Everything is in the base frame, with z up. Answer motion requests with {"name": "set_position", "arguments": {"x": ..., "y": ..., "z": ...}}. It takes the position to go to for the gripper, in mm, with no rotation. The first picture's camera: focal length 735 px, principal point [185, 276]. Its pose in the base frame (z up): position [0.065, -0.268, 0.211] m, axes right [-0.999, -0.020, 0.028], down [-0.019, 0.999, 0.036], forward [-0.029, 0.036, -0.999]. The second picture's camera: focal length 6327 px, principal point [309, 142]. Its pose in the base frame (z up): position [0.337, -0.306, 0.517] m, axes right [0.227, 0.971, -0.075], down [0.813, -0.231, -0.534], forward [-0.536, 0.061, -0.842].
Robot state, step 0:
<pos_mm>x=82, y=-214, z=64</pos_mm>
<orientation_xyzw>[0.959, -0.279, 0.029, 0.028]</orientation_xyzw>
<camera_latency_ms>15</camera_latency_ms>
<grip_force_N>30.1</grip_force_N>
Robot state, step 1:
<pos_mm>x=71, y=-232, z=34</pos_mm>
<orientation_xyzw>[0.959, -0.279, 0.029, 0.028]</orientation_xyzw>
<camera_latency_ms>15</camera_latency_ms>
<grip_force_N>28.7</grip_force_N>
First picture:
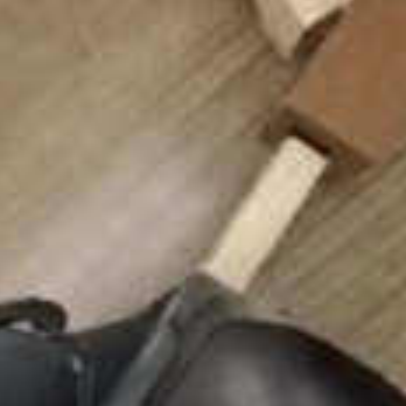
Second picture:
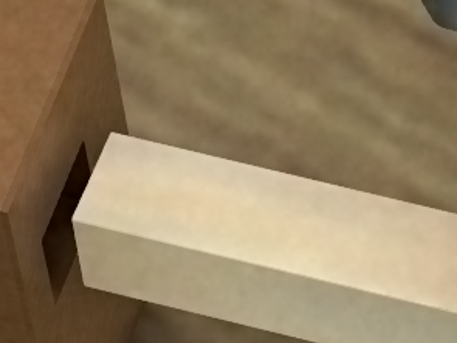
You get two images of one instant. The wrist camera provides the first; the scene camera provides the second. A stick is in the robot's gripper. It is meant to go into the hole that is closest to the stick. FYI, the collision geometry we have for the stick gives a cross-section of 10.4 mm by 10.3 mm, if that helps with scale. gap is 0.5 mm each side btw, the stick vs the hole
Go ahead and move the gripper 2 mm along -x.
{"name": "set_position", "arguments": {"x": 69, "y": -232, "z": 34}}
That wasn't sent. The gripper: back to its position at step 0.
{"name": "set_position", "arguments": {"x": 82, "y": -214, "z": 64}}
